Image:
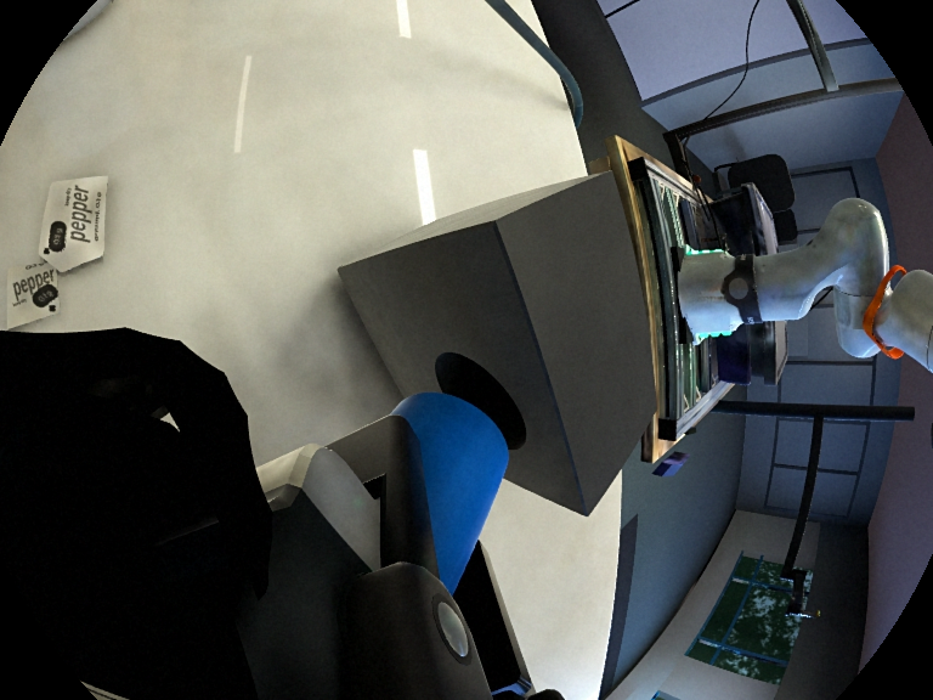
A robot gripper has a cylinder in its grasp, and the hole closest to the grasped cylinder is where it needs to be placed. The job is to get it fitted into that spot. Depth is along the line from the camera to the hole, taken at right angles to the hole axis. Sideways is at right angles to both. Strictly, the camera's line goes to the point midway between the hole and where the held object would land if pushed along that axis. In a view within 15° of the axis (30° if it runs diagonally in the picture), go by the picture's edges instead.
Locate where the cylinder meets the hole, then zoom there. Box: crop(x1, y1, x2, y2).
crop(330, 270, 630, 570)
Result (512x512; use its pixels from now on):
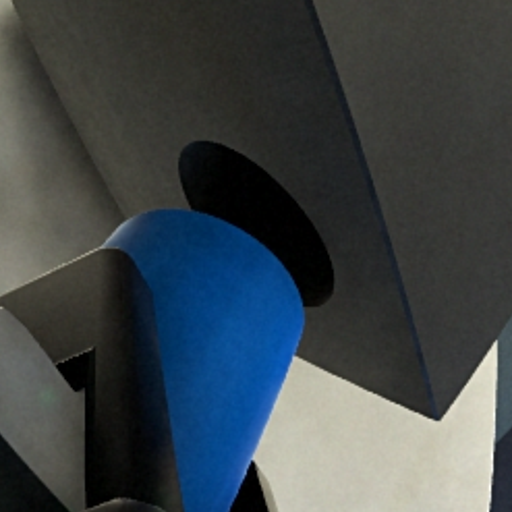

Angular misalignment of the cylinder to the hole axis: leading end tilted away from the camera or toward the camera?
away

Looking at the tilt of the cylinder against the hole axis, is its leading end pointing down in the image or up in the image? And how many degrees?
12° up

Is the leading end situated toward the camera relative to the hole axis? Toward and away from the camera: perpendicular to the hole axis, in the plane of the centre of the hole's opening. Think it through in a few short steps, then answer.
Leading end at (202, 294), hole at (250, 228)
Gap along the axis ≈ 17.2 mm
Pushed straight in, it lands at (278, 224)
Its miss has a component of 23.3 px toward the camera
Scale that way ≈ 2.65 px/mm
Offset = 23.3 / 2.65 = 8.8 mm
=> yes

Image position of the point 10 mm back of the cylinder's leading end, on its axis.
(174, 340)

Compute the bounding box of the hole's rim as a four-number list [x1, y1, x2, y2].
[178, 140, 334, 307]

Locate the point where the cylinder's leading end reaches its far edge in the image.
(161, 341)

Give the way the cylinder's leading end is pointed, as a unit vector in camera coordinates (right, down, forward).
[0.35, -0.45, 0.82]

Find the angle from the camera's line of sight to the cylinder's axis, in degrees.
49

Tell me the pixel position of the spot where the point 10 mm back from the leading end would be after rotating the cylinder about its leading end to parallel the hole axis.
(152, 337)

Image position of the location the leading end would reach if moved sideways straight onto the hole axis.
(178, 292)
